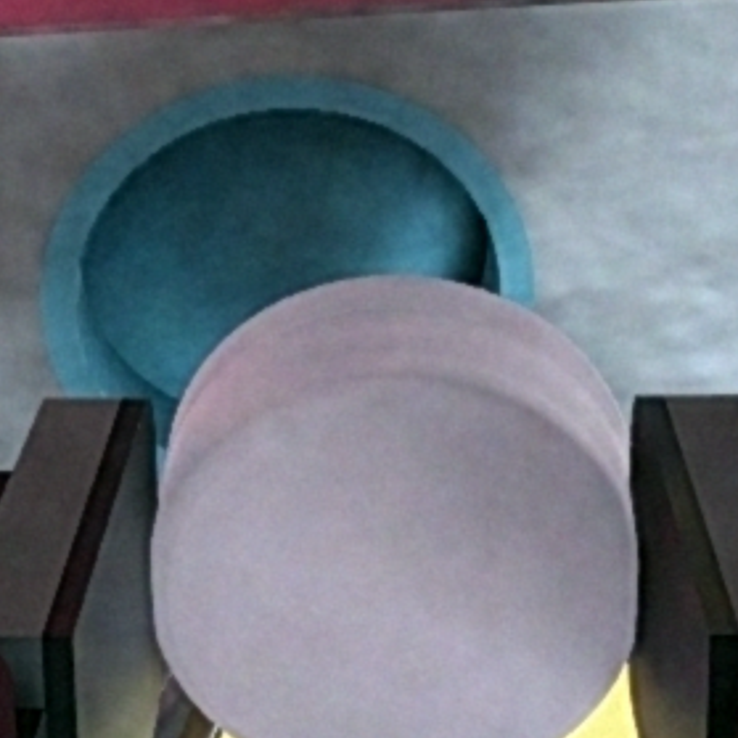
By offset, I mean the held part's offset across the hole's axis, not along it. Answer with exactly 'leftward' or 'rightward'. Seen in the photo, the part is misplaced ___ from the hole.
rightward

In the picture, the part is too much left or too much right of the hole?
Too much right

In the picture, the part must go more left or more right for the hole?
More left

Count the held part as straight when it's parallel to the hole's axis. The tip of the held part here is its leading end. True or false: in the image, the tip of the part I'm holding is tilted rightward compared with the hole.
True
